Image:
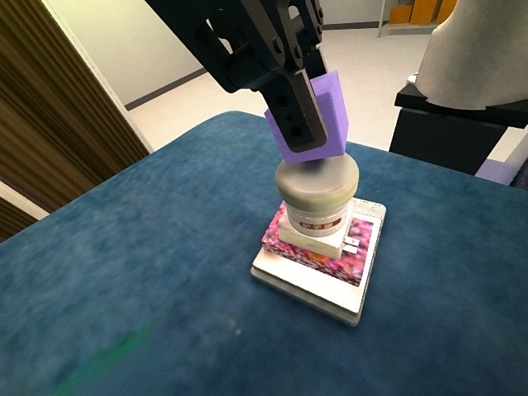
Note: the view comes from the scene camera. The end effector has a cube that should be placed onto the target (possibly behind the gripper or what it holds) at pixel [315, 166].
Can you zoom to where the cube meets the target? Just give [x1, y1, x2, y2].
[250, 90, 380, 220]
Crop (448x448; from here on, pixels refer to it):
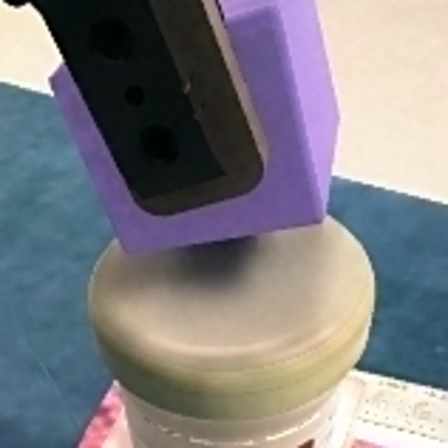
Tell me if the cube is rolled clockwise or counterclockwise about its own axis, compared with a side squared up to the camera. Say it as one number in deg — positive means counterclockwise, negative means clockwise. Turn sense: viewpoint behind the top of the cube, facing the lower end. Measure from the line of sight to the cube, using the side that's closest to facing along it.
-17
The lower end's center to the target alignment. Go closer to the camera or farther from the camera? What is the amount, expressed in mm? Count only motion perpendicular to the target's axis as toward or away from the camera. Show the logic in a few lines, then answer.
Lower end at (234, 187), target at (224, 263)
Gap along the axis ≈ 10.5 mm
Pushed straight on, it lands at (235, 231)
Its miss has a component of 31.4 px farther from the camera
Scale that way ≈ 3.21 px/mm
Offset = 31.4 / 3.21 = 9.8 mm
Answer: 9.8 mm closer
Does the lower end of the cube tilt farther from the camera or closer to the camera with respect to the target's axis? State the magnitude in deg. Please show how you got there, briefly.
If it were straight, the cube would be seen about 55° from end-on
It's seen about 63° from end-on
Its top leans 63 - 55 = 8° farther from the camera, so its lower end points closer to the camera
Answer: 8 deg closer
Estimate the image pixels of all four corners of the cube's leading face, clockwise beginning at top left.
(168, 159), (341, 118), (326, 225), (123, 259)
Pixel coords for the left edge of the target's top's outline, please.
(98, 270)
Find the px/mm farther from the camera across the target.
3.4
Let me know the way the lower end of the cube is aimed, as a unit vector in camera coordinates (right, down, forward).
[0.40, 0.73, 0.56]
